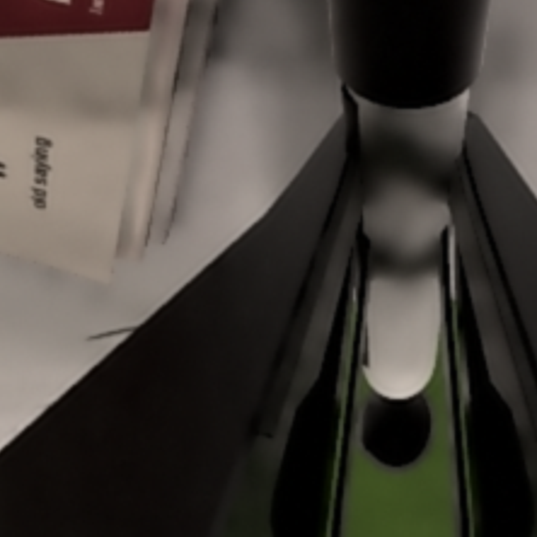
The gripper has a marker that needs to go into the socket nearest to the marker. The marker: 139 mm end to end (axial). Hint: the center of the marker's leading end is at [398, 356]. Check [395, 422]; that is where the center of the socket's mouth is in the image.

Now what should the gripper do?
Move the marker 2.4 mm nearer to the camera. Then guide it straight in.
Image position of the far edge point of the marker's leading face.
[400, 316]
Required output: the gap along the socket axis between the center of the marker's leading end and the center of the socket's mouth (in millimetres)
31.7 mm
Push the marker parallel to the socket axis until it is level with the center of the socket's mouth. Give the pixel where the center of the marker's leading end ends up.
[396, 411]
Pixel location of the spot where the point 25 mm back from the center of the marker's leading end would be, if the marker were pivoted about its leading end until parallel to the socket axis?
[401, 302]
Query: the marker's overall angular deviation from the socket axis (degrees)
2 degrees
